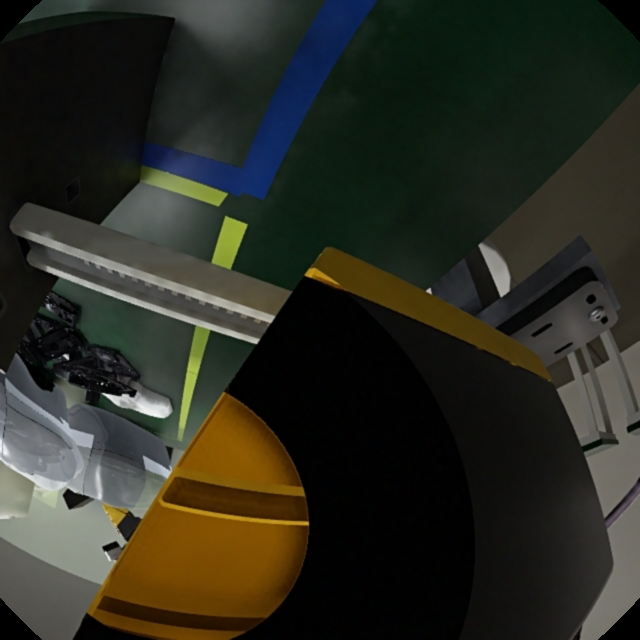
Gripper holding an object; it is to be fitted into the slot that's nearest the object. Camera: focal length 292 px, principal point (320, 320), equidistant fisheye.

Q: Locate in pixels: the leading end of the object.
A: (25, 234)

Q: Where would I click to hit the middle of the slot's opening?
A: (29, 235)

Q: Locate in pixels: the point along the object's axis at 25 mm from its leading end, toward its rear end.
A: (111, 265)

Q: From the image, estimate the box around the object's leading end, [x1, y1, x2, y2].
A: [5, 198, 42, 266]

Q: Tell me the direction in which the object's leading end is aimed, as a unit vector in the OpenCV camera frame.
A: [-0.89, -0.30, -0.35]

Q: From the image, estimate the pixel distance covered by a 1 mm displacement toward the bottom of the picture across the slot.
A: 4.3

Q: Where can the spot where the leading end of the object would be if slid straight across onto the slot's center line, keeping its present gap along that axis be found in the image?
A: (36, 237)

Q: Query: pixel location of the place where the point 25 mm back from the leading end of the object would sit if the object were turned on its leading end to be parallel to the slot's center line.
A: (109, 266)

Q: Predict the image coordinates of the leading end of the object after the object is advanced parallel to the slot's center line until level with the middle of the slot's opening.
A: (18, 231)

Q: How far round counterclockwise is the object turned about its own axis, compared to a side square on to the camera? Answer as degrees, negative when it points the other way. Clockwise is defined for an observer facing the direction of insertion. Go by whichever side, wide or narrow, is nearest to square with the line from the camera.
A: -28.3

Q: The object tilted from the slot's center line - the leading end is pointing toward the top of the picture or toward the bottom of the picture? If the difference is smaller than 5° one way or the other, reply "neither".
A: neither

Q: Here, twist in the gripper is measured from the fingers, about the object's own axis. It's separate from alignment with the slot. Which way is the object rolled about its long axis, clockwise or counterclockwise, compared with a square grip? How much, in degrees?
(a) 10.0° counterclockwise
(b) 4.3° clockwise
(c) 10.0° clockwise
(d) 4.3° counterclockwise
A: a

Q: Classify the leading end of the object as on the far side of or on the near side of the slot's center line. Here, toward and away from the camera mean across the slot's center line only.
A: Near side

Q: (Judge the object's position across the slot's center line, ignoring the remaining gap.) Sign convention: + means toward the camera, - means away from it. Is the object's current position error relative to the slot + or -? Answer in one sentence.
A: The error is +.

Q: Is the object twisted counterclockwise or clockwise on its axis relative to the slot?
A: Counterclockwise

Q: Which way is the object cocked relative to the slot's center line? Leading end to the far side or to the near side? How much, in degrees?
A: 1.4° to the near side
